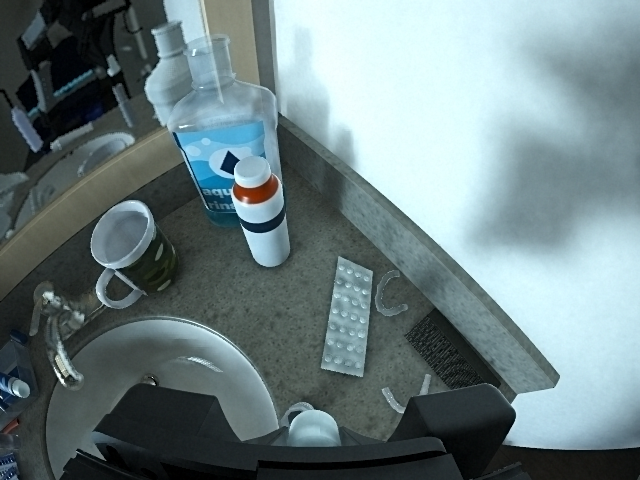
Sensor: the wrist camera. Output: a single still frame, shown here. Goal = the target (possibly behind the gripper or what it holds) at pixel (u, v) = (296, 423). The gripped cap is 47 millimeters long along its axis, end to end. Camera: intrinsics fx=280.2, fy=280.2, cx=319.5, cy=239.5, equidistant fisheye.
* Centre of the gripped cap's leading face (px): [313, 429]
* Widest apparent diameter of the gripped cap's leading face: 46 px
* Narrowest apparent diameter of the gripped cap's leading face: 40 px
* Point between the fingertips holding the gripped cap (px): [311, 432]
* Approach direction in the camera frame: [-0.02, 0.52, 0.85]
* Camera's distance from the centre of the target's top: 22.2 cm
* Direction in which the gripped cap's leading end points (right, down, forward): [-0.02, 0.29, 0.96]
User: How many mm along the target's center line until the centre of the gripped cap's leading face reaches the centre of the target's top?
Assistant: Unclear from nearly end-on: about 15 to 39 mm. A look from the side would help.
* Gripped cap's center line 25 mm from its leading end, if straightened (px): [313, 434]
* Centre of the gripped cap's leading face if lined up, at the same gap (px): [294, 428]
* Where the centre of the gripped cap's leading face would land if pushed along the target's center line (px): [313, 424]
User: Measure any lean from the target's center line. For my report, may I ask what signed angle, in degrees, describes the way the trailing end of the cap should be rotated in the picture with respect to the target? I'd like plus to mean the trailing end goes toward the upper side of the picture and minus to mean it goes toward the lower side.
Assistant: +15°
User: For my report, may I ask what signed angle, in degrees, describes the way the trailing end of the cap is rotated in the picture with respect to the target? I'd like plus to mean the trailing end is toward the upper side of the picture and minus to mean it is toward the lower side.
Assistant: -15°
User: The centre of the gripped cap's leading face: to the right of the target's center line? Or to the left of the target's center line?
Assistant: Right
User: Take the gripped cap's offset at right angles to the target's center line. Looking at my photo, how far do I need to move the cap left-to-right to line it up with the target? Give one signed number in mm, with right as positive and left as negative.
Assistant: -12.5 mm
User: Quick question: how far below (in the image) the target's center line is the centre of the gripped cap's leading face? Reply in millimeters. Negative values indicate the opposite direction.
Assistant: 0.4
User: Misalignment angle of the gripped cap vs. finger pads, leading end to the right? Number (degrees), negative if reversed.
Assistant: 0
